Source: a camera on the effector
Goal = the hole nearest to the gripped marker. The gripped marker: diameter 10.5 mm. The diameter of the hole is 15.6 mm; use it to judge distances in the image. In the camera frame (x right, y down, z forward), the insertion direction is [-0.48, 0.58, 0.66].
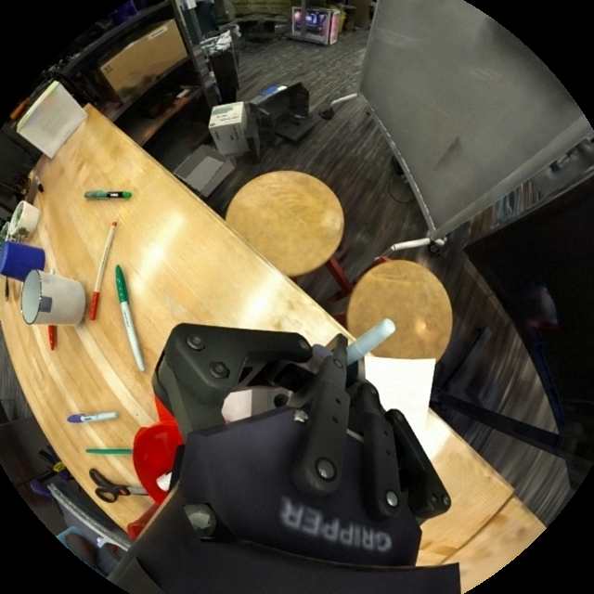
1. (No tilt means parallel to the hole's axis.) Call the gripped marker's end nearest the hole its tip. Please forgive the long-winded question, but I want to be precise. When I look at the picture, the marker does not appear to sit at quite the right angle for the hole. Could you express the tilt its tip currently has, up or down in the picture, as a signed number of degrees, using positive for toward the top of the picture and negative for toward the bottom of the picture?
-2°

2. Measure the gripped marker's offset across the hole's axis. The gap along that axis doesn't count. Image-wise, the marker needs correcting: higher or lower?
Lower

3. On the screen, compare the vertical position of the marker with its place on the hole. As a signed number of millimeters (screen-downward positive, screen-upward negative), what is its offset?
-1.6 mm

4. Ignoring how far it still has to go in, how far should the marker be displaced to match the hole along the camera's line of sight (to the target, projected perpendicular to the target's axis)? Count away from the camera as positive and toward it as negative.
+2.1 mm

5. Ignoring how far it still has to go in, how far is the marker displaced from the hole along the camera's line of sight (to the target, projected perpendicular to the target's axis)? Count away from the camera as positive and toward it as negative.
-2.1 mm
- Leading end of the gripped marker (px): x=289, y=396
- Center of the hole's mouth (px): x=282, y=402
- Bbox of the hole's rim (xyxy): [273, 393, 290, 410]
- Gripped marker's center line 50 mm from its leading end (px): x=325, y=372
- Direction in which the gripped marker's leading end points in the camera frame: [-0.48, 0.61, 0.63]
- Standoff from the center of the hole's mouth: 18.9 mm
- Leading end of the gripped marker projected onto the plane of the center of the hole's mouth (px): x=279, y=401
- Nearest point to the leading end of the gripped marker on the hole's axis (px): x=292, y=396
